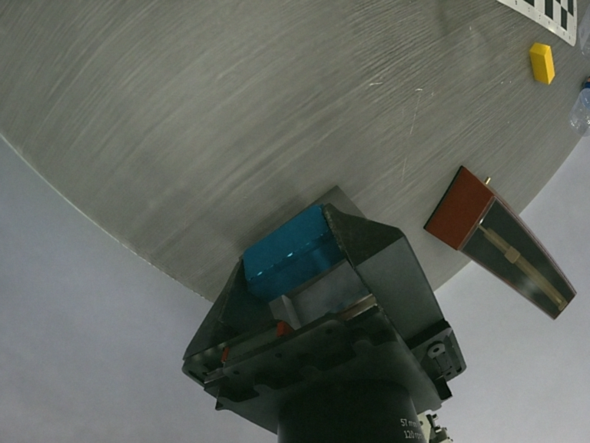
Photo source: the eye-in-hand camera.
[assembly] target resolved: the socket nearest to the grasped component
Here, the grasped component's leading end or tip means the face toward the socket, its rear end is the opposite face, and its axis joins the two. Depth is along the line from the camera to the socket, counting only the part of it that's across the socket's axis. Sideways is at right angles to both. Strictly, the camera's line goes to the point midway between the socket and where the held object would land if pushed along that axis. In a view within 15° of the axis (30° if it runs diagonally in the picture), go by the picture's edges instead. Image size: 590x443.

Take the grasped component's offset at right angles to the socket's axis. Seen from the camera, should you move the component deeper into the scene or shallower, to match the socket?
Shallower

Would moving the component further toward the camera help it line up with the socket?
Yes

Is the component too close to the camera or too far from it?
Too far

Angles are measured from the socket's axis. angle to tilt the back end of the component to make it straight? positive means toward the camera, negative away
+3°

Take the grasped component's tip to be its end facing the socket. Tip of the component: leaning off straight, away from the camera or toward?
Toward

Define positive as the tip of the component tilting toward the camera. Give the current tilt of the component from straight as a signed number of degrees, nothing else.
3

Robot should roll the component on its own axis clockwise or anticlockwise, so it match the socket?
anticlockwise

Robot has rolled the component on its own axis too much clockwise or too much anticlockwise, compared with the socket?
clockwise

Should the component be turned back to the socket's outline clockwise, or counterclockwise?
counterclockwise
